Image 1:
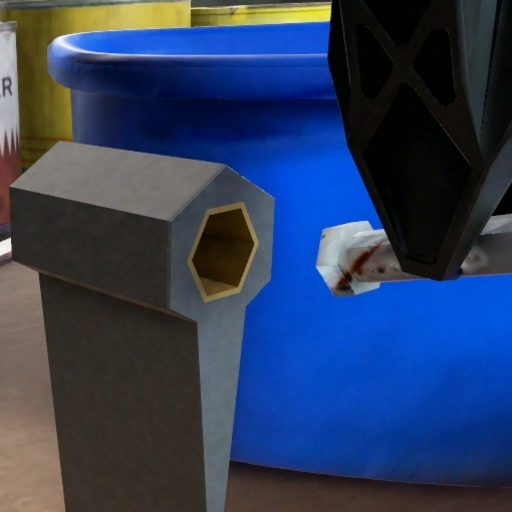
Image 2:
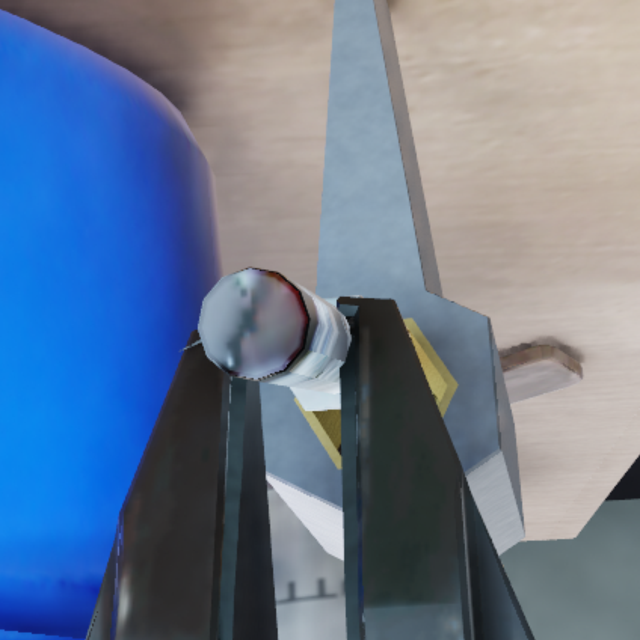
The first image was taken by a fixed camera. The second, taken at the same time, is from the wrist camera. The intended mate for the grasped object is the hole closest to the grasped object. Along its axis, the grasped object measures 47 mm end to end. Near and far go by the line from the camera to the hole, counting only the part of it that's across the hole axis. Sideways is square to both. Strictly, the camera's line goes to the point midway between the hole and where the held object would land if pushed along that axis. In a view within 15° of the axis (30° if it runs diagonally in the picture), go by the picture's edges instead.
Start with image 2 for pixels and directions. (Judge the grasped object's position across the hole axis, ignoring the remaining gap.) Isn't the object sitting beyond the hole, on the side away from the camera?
No

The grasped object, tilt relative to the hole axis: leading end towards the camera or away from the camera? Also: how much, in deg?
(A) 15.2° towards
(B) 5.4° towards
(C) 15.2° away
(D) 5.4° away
C

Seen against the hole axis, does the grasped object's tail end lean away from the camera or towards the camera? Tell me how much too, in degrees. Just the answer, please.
Towards, 15.2°
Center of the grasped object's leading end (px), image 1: (339, 259)
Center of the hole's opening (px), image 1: (224, 252)
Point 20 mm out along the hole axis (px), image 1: (325, 276)
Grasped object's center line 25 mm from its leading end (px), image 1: (504, 244)
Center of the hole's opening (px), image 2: (375, 392)
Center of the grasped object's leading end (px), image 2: (337, 354)
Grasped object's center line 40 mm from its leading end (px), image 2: (268, 329)
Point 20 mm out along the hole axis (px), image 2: (346, 331)
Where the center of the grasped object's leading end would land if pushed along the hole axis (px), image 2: (370, 417)
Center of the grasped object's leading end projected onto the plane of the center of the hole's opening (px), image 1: (227, 235)

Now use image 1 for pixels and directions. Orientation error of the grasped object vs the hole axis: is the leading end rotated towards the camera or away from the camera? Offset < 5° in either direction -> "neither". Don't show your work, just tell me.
Away

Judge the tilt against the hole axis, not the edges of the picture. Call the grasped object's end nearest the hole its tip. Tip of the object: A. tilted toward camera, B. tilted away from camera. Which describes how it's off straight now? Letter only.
B
